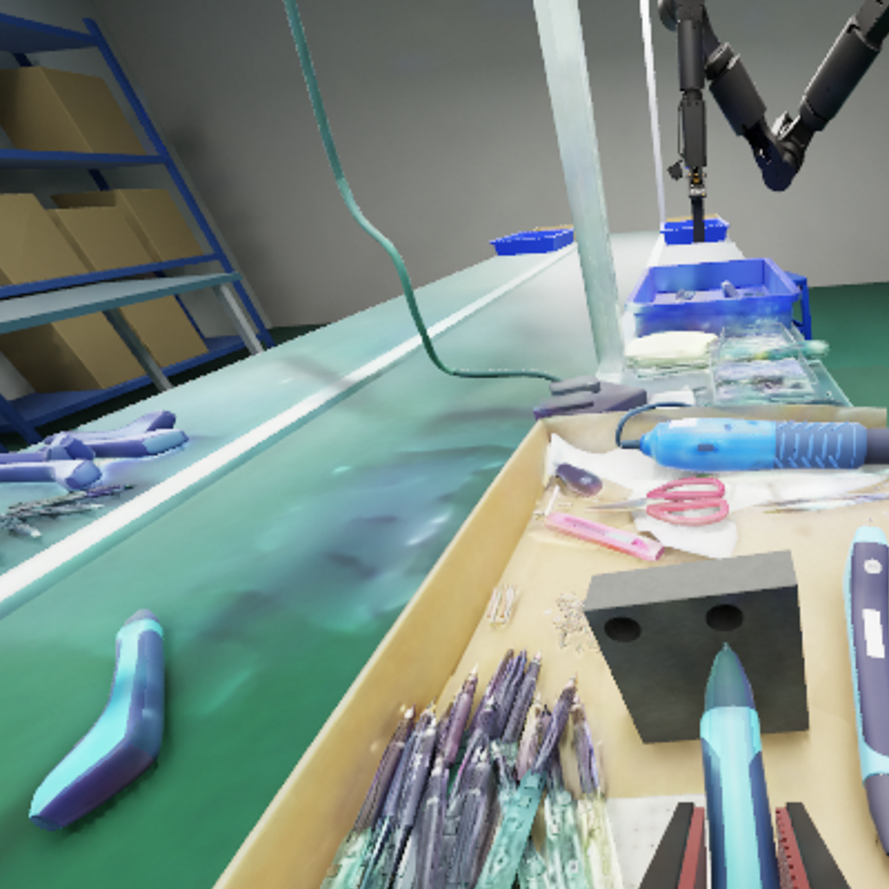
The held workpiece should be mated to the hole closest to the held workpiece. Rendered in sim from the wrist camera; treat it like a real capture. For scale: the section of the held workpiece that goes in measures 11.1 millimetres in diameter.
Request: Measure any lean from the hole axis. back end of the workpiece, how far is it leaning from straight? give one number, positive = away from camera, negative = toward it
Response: +4°

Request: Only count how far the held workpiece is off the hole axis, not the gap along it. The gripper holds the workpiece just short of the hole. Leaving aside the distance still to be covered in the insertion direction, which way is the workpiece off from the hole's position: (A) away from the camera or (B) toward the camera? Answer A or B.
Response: A

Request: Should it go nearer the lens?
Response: Yes

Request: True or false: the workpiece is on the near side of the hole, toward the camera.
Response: False
